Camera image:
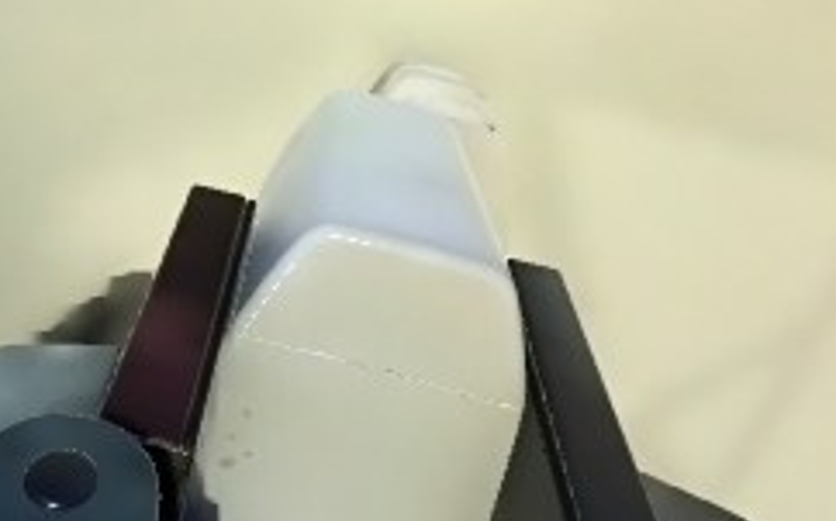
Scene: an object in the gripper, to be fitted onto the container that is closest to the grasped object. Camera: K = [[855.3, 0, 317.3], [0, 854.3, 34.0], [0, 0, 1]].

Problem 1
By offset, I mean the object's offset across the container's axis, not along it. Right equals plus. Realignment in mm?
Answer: 11.3 mm

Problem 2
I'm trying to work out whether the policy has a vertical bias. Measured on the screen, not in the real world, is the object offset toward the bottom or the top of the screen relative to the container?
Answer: Top

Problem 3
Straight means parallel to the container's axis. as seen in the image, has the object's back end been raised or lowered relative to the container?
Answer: it's been lowered.

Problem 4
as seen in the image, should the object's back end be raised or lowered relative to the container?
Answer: it should be raised.
